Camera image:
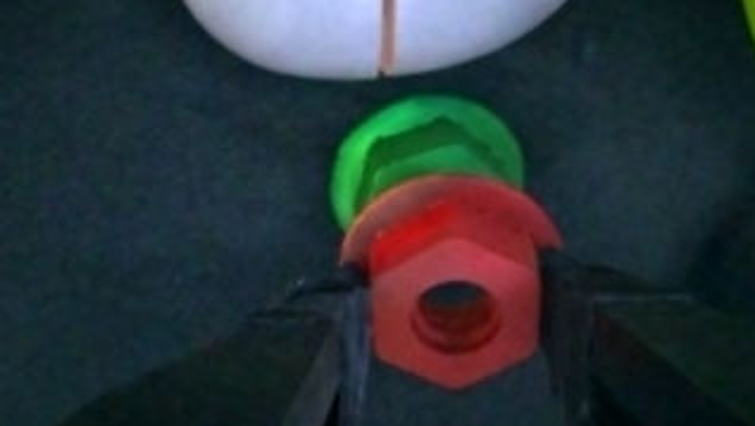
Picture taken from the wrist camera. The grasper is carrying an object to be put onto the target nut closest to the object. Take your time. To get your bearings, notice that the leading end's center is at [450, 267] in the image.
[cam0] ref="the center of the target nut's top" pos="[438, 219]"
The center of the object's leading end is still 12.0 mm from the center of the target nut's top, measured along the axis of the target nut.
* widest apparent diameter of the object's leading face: 224 px
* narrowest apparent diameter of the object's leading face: 185 px
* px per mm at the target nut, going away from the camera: 5.2
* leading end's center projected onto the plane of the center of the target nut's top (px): [438, 228]
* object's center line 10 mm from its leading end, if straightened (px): [462, 303]
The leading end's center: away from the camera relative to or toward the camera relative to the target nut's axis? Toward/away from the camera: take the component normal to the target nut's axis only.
away
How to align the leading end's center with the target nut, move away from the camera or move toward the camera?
toward
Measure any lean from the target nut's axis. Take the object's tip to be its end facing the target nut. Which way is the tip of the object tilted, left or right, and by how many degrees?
Right, 7 degrees
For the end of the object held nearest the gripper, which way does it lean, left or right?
left
